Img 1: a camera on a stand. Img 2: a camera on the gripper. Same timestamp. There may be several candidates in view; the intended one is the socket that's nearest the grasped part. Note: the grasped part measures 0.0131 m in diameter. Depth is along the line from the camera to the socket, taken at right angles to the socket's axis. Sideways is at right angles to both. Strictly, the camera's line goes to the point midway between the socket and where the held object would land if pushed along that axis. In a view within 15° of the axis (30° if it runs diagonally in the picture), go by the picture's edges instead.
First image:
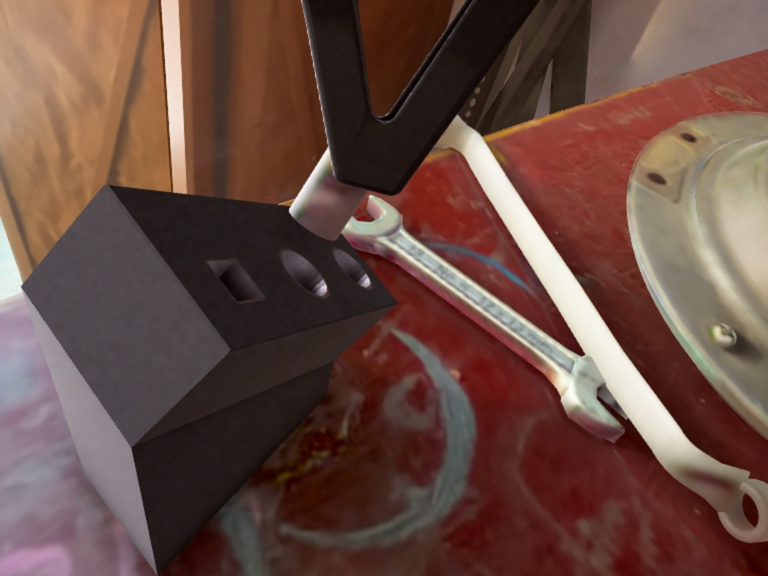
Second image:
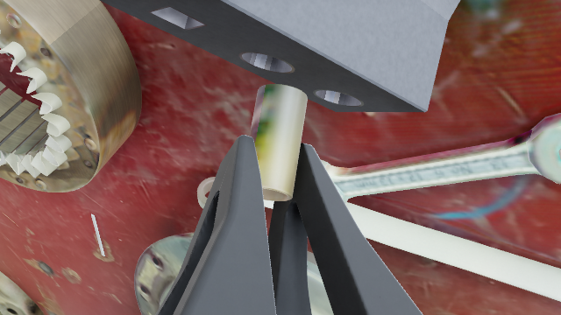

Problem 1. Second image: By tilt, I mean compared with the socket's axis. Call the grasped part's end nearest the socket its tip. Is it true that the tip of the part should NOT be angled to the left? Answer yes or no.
yes

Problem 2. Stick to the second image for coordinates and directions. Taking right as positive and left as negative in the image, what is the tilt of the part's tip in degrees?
-4.8°

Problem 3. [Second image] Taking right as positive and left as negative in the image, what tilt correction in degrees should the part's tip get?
4.8°

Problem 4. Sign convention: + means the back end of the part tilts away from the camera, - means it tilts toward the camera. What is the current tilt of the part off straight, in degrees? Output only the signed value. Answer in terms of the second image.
-10.3

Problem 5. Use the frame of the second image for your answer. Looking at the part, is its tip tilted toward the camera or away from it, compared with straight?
away

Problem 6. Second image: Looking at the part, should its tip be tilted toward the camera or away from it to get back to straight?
toward

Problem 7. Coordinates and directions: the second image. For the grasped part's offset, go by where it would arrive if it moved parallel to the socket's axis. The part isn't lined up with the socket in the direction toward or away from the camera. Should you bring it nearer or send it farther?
Farther

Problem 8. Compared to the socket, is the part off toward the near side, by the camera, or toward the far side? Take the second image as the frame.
Toward the near side, 5.2 mm.

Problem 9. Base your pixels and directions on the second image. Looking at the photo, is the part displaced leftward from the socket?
No

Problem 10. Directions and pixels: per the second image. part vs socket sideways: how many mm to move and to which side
6.2 mm, left

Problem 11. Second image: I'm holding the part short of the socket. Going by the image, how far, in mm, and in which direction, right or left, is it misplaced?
6.2 mm, right
